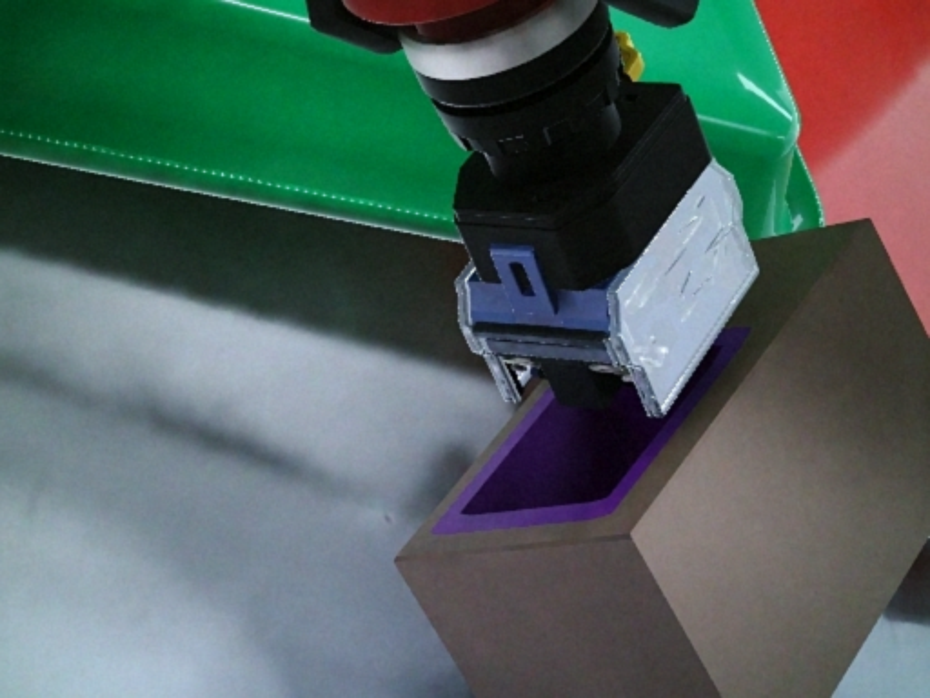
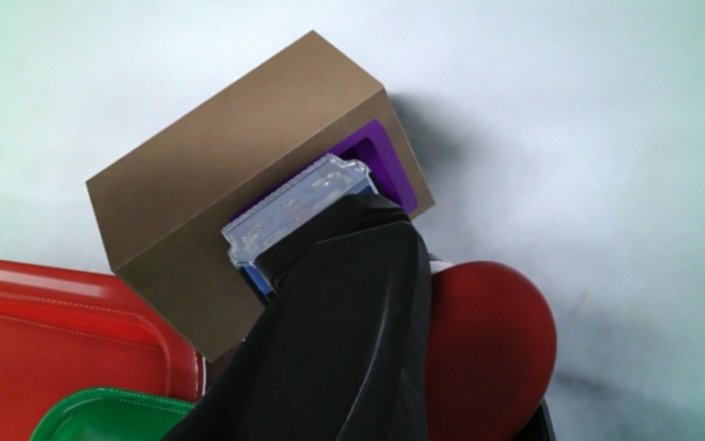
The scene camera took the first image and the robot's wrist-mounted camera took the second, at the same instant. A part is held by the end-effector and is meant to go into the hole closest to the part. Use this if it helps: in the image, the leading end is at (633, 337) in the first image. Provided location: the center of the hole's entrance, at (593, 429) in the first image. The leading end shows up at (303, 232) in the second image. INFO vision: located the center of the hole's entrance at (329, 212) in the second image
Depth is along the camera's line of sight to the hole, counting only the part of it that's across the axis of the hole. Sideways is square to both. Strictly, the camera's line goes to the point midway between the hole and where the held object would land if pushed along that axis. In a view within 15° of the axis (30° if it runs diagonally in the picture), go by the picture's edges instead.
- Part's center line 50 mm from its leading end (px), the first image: (518, 61)
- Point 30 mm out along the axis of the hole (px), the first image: (501, 264)
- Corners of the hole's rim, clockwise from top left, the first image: (580, 366), (729, 342), (608, 500), (455, 517)
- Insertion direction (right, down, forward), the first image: [0.47, 0.81, 0.35]
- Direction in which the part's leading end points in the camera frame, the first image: [0.35, 0.75, 0.55]
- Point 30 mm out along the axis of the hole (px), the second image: (381, 276)
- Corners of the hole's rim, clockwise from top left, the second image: (244, 219), (368, 133), (405, 206), (294, 284)
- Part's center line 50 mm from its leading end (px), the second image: (399, 318)
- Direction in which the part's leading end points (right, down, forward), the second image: [-0.43, -0.31, 0.85]
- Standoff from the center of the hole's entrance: 9.3 mm
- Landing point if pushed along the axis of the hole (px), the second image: (289, 214)
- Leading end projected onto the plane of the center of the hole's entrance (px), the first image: (660, 387)
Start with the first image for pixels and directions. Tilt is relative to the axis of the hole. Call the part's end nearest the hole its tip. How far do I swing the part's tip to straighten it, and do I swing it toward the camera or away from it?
13°, toward the camera
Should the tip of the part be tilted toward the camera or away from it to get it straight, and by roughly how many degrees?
Toward the camera, 13°
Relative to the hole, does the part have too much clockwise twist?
Yes.
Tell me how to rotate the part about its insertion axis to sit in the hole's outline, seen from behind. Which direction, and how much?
Counterclockwise, 2 degrees
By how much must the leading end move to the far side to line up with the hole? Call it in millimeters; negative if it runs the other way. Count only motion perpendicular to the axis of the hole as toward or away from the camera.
-1.5
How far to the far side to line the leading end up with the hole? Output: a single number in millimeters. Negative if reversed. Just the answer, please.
-1.5
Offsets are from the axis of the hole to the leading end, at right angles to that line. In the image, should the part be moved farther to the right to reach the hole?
No
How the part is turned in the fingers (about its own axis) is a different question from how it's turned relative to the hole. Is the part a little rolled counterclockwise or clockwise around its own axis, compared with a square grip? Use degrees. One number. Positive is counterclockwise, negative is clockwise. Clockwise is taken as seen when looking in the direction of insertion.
-7
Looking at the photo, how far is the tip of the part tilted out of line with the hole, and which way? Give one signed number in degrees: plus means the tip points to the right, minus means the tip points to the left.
-5°
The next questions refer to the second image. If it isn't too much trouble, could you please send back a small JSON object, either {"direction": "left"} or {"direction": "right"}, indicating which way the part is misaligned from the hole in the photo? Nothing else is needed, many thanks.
{"direction": "left"}
